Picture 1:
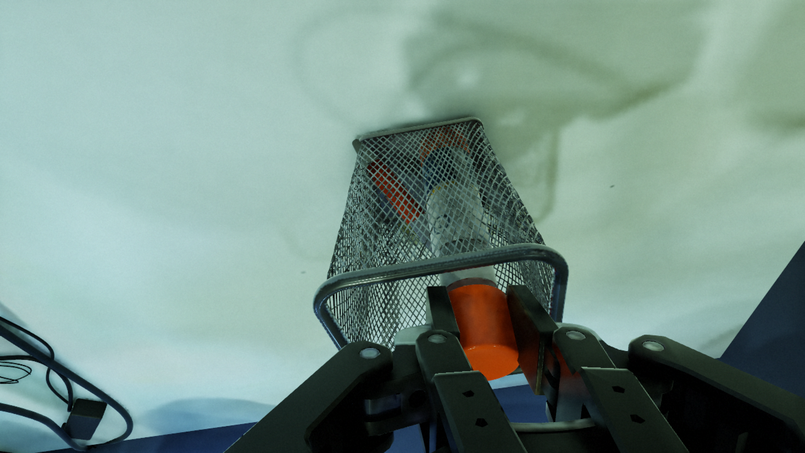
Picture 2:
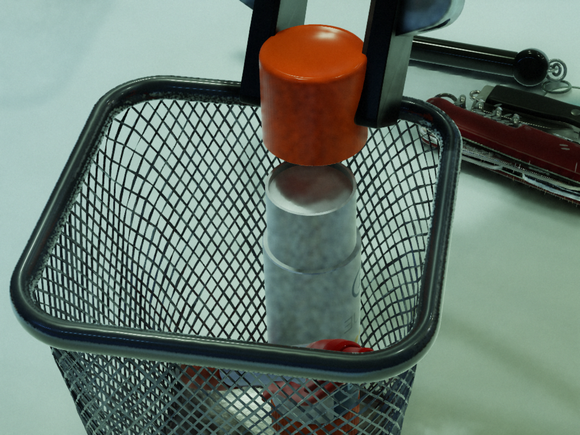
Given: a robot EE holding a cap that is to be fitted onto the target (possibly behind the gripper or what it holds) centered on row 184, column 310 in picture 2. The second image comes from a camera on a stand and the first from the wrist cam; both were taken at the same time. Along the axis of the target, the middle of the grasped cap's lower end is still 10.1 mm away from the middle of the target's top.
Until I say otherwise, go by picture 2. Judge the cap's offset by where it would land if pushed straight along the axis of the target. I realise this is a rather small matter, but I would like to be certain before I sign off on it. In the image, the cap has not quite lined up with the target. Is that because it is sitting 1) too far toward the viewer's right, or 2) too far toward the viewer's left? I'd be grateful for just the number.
1
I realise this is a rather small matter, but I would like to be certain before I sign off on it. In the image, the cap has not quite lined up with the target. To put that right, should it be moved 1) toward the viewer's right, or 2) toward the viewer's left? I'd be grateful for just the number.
2
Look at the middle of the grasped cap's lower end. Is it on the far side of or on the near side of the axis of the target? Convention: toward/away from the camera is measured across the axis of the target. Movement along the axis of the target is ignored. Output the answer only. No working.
far side
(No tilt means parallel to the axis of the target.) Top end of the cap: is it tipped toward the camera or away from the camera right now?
away
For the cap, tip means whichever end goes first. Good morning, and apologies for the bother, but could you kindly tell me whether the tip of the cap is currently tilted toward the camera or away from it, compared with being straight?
Toward
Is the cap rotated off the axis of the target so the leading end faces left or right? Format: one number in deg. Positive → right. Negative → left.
0
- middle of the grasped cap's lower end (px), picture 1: (472,305)
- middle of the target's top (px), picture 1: (470,293)
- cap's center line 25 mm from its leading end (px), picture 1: (482,365)
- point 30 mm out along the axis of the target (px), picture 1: (482,362)
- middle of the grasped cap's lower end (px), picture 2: (314,134)
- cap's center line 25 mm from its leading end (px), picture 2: (313,51)
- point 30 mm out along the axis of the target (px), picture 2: (309,90)
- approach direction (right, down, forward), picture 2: [0.02, 0.74, 0.67]
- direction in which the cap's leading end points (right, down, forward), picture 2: [0.03, 0.77, 0.63]
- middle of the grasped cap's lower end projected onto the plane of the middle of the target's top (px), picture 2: (315,165)
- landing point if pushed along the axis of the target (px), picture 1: (468,283)
